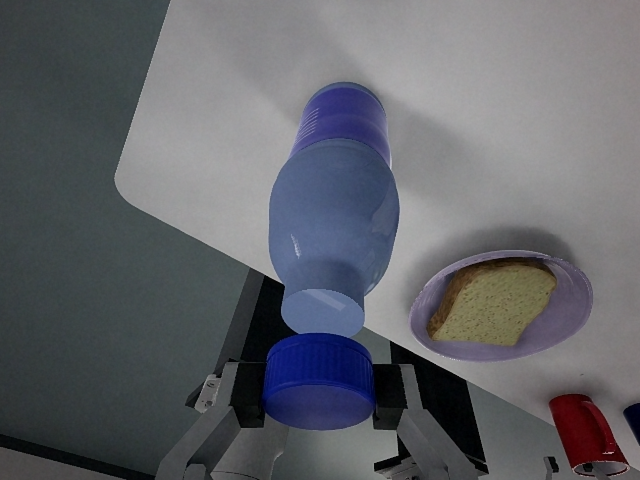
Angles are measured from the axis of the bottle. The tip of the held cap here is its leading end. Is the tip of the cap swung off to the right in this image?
No.

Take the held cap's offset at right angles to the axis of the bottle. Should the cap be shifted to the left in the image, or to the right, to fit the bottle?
It should be shifted to the left.

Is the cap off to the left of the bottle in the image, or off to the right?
It's off to the right.

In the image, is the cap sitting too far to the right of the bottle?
Yes

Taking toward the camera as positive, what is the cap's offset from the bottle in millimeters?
-6.7 mm
